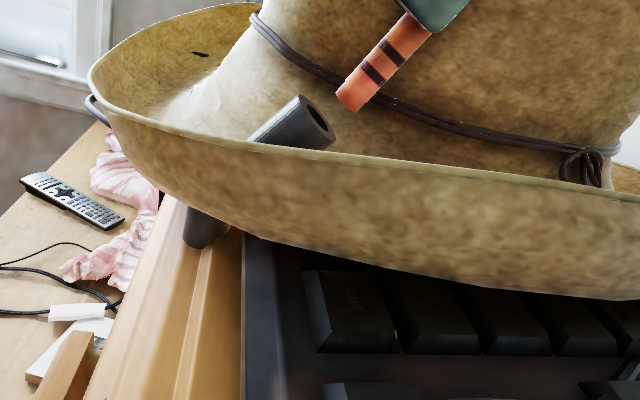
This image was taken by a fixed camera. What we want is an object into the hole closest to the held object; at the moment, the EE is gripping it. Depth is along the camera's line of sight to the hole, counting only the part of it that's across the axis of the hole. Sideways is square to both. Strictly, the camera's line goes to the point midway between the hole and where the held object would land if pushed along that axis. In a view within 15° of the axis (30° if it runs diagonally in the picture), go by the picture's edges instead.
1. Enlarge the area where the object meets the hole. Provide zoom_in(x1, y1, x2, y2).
zoom_in(270, 0, 460, 190)
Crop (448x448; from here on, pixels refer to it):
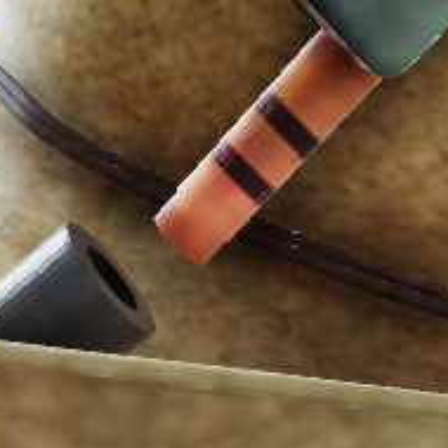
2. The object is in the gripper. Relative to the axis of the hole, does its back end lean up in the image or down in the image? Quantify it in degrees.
Up, 8 deg
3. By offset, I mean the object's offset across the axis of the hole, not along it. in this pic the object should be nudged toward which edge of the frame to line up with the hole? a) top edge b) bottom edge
a
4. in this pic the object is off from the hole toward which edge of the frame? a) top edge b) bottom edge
b
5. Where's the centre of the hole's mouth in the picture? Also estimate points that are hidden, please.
[112, 278]
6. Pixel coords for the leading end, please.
[176, 243]
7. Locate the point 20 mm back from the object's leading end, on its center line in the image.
[306, 103]
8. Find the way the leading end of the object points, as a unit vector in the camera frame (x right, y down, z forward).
[-0.66, 0.65, 0.38]
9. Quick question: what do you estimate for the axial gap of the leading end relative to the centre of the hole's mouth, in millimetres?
8.2 mm
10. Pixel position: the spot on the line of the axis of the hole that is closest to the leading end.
[168, 232]
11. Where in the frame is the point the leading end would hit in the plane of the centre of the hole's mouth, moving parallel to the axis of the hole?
[121, 288]
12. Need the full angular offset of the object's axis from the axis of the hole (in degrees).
8 deg
